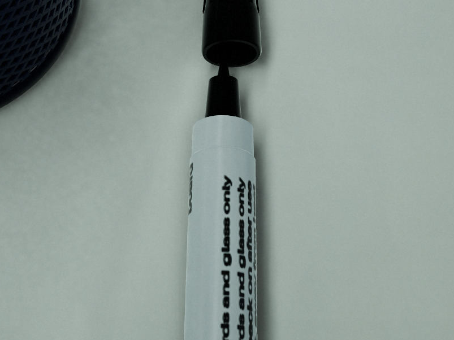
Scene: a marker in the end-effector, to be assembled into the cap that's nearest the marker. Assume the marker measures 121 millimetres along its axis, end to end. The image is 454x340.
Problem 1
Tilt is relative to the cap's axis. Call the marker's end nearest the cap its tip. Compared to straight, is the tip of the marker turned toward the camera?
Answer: No
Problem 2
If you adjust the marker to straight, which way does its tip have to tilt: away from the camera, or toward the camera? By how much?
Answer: Toward the camera, 4 degrees
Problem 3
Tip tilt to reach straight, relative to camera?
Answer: 4° toward the camera.
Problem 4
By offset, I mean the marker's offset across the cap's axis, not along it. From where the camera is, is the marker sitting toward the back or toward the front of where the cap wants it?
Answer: back
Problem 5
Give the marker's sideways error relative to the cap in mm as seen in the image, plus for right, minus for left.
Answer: -2.1 mm
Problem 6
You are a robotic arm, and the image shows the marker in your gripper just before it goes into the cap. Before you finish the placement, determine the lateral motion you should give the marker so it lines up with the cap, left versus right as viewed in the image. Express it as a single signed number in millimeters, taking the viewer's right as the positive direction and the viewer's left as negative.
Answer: +2.1 mm
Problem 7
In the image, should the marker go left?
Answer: No
